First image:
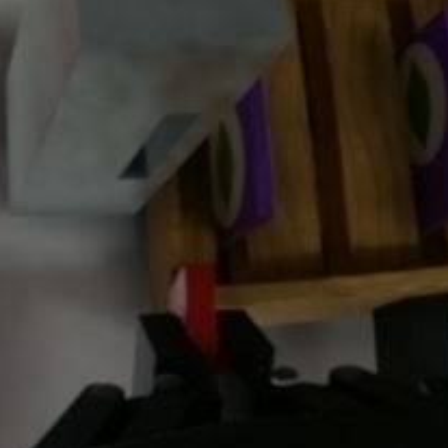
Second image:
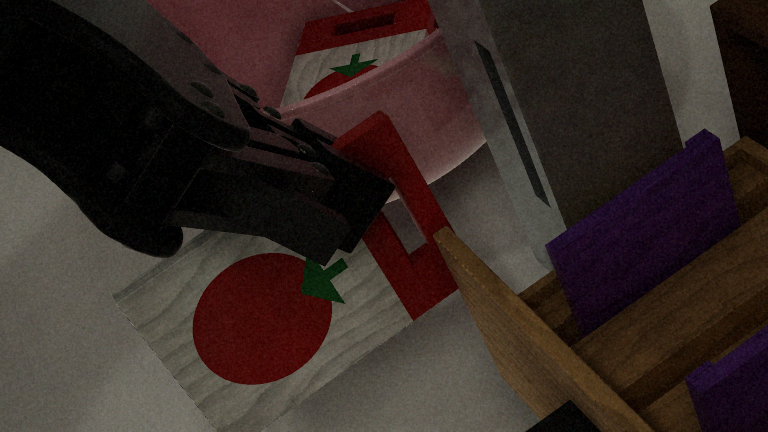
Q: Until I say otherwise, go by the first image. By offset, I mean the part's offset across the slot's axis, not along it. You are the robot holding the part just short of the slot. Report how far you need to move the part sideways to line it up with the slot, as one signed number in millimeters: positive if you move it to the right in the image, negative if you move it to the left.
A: -5 mm
